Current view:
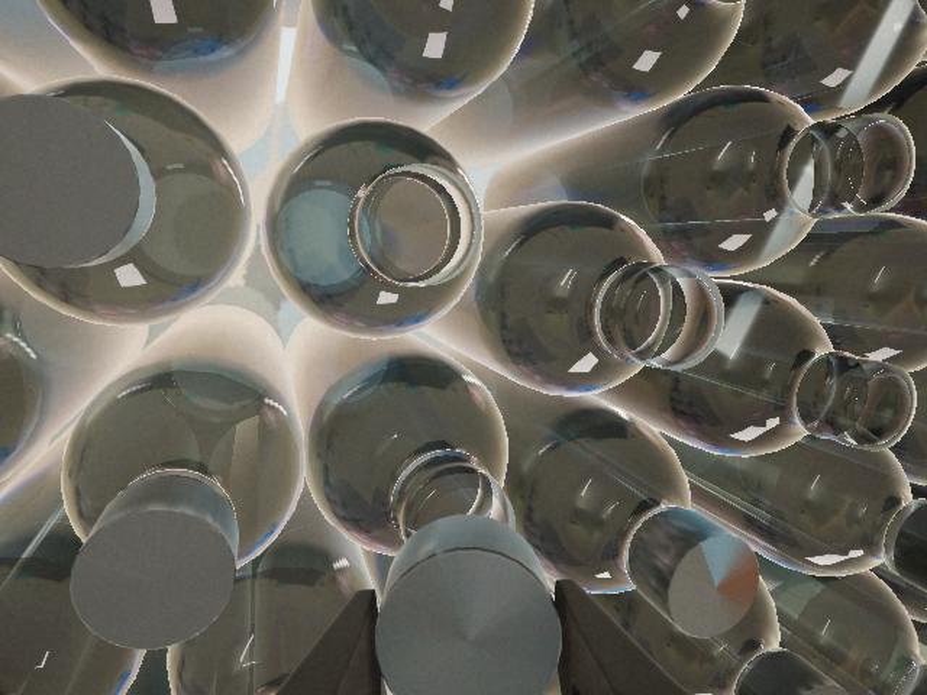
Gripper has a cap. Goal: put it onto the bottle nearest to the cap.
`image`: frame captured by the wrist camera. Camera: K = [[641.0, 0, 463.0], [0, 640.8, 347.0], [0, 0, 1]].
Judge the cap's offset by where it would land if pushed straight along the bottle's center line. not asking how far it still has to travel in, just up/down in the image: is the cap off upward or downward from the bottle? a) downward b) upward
b

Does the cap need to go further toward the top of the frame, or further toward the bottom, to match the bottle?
Further toward the bottom

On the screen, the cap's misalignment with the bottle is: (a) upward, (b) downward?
(a) upward

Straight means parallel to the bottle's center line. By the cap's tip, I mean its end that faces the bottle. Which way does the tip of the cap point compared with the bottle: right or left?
Right

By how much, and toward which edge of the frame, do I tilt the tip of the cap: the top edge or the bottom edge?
6.9° toward the top edge

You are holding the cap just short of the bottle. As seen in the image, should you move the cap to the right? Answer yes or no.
Yes
